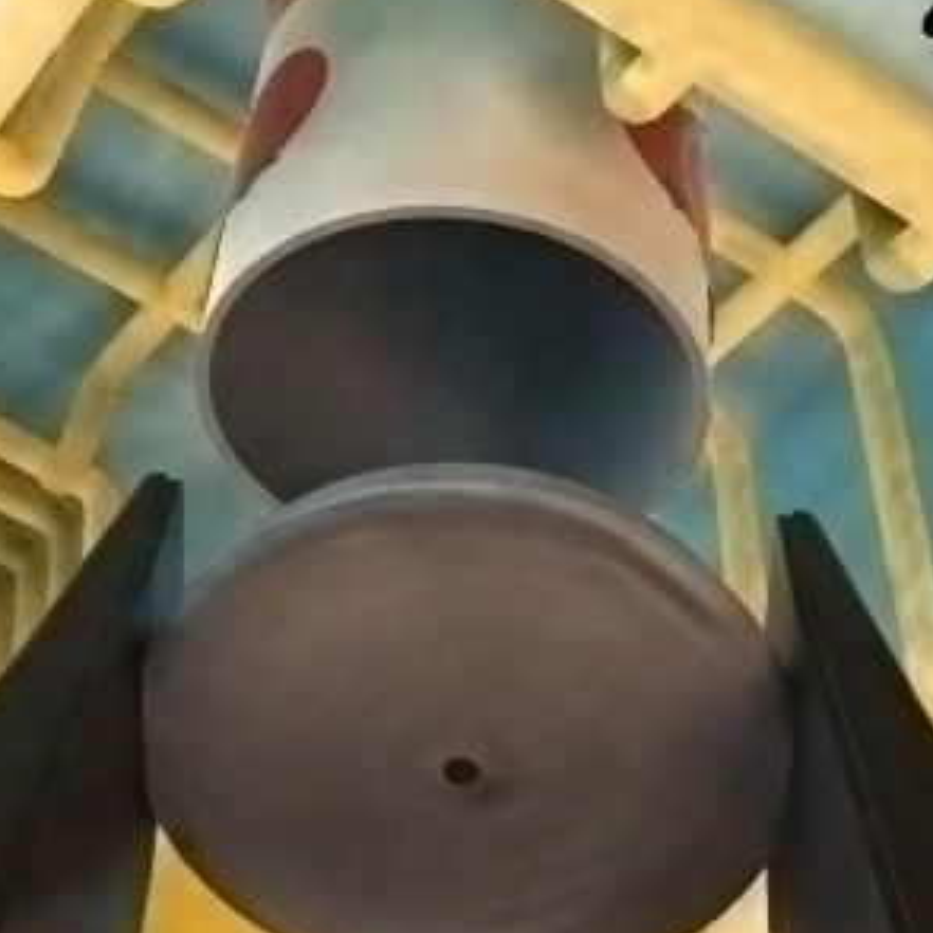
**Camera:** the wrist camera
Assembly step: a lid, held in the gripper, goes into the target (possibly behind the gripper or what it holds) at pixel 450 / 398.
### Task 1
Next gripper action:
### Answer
Swing the lid's back end 9° away from the camera, pivoting on its leading end. Shift the lid 3.0 mm left and 6.8 mm away from the camera. Then guide it straight in.
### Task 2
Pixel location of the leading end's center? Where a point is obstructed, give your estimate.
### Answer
(467, 690)
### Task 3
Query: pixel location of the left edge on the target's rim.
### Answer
(206, 378)
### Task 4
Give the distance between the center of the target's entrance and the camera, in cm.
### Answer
19.8 cm
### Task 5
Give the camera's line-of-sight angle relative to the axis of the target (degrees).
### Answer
46
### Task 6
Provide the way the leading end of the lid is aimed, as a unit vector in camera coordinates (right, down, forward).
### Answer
[0.08, -0.46, 0.88]
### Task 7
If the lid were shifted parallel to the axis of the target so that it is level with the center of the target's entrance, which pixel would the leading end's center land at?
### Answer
(490, 343)
